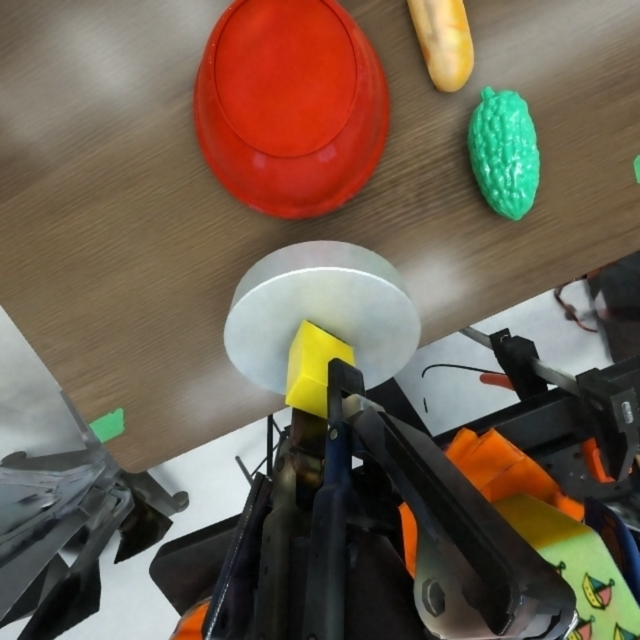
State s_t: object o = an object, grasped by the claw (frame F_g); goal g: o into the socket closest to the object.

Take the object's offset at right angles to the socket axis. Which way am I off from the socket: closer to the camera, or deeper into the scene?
Closer to the camera.
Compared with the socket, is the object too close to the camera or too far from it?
Too close
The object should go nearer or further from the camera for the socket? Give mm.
Further, 3.9 mm.
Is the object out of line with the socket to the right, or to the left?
left
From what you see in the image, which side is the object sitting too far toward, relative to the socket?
The left
